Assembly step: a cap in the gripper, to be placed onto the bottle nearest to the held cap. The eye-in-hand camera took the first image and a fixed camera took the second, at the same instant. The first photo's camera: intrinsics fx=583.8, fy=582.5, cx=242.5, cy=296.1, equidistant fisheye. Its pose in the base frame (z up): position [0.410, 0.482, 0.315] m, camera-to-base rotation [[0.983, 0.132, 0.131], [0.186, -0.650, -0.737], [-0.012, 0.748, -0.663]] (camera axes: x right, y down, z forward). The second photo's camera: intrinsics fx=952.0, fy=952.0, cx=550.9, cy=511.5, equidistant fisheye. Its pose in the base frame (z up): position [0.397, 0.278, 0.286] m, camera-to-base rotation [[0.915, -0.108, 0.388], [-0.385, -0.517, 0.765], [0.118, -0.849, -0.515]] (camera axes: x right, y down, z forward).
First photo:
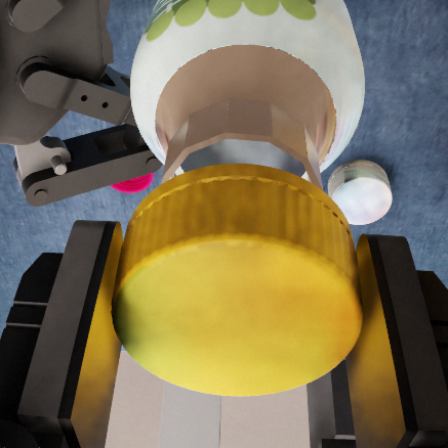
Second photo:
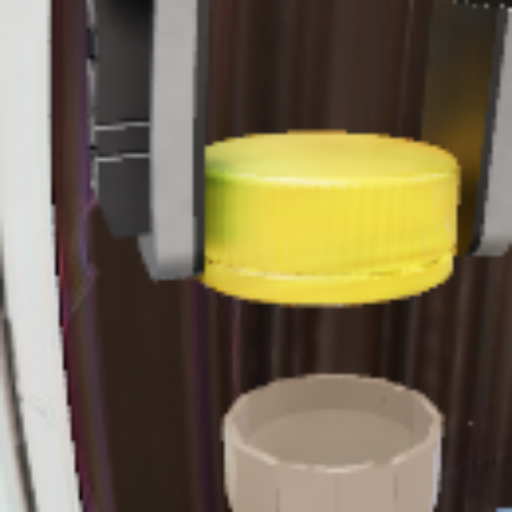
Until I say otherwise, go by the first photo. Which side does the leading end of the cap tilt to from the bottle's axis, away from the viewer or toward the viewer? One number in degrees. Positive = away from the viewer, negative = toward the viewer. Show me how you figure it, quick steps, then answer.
Leading end at (238, 255)
10 mm back along its center line: (237, 299)
If it were straight, that would be at (237, 299)
The difference has a component of 0.1 px toward the viewer
At about 4.14 px/mm, that's 0.1 / 4.14 = 0.0 mm
Its tail end leans asin(0.0 / 10) = 0° that way
Final answer: 0

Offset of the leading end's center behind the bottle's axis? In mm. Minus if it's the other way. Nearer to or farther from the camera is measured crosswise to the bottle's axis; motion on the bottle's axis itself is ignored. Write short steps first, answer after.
The first photo: leading end at (238, 255), bottle at (241, 200)
The second photo: leading end at (320, 263), bottle at (333, 418)
Let g be the gap along the axis, d the offset away from the first photo's camera, and s the offset to the right in the first photo
s ≈ -0.2 mm
In the first photo it looks 9.3 mm out along the axis: 0.63 g + 0.78 d = 9.3
In the second photo it looks 23.0 mm out along the axis: 0.9 g - 0.41 d + 0.16 s = 23.0
Solving: g = 22.7 mm, d = -6.4 mm
Final answer: -6.4
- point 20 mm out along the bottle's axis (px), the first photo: (239, 270)
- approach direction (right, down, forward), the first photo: [0.01, -0.75, 0.66]
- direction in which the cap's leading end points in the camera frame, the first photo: [0.01, -0.75, 0.66]
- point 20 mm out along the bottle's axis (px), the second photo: (336, 293)
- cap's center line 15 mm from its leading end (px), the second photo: (324, 164)
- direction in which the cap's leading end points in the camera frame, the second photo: [-0.11, 0.85, 0.51]
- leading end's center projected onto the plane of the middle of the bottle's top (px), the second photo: (318, 401)
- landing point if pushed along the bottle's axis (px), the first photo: (240, 176)
